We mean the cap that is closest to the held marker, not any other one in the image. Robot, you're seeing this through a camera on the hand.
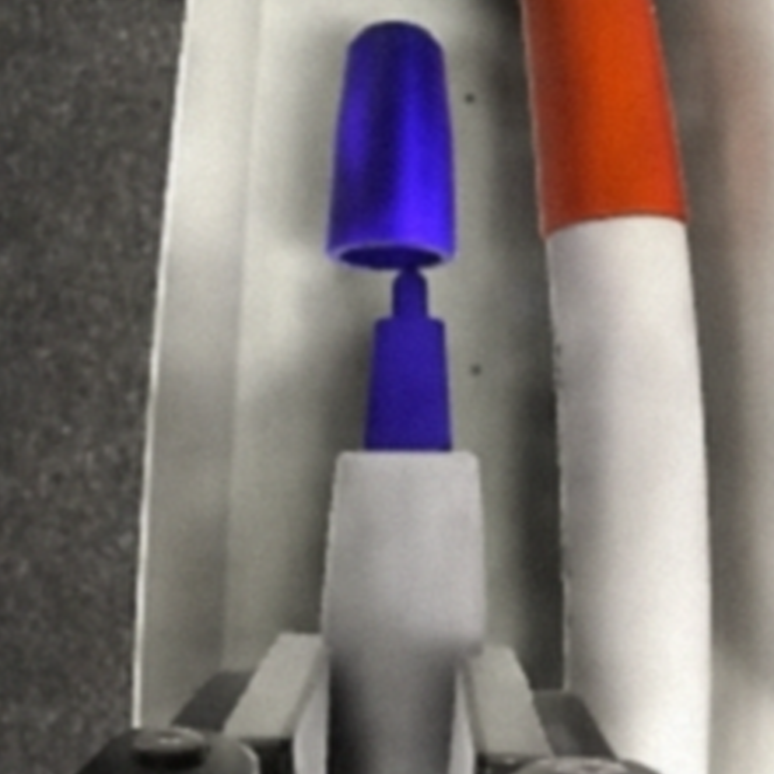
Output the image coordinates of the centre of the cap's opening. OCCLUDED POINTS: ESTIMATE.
(390, 258)

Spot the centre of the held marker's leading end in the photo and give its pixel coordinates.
(410, 263)

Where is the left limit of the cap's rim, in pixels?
(339, 257)

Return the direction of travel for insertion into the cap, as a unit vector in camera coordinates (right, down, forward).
[0.04, -0.96, 0.29]

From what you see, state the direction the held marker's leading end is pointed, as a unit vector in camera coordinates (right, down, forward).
[0.03, -0.95, 0.32]

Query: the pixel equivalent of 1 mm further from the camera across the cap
2.0

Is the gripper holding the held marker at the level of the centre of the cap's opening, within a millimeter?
Yes

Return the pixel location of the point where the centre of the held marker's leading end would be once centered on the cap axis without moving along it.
(390, 262)

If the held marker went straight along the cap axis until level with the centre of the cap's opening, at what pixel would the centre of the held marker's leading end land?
(410, 259)

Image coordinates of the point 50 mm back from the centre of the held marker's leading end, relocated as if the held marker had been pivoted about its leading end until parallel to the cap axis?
(394, 697)

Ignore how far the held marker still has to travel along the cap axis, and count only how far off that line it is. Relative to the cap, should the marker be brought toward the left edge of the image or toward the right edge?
It should be brought toward the left edge.

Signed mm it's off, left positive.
-2 mm

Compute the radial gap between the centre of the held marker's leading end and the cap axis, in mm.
2 mm
